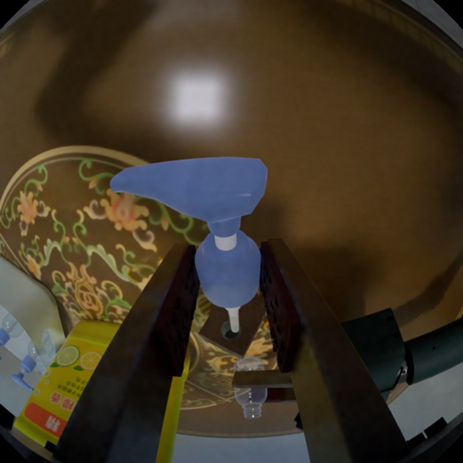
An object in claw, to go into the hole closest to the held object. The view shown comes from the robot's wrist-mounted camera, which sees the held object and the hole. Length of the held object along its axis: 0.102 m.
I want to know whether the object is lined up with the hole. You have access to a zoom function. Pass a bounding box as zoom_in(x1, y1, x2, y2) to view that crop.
zoom_in(200, 280, 300, 380)
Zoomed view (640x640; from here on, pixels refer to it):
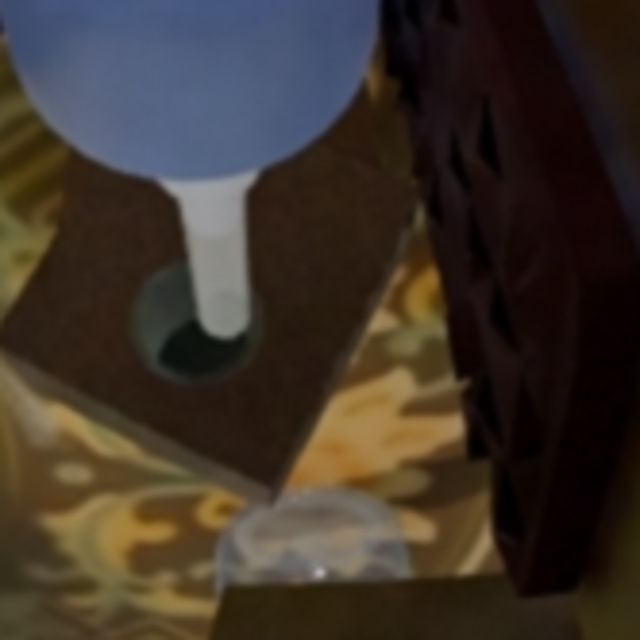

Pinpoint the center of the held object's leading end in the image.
(224, 314)

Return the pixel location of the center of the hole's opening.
(196, 321)

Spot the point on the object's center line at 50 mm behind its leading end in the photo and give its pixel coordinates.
(198, 72)

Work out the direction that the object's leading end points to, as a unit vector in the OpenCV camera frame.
[0.05, 0.68, 0.73]

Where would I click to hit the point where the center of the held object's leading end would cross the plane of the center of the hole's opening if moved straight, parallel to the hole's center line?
(225, 315)

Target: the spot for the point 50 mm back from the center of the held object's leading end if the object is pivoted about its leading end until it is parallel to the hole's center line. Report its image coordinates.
(199, 136)

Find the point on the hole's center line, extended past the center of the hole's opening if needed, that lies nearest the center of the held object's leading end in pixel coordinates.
(196, 320)

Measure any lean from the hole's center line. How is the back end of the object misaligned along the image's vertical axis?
Tilted up

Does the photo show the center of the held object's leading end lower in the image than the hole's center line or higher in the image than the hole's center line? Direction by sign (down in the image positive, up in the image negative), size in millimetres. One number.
-0.6
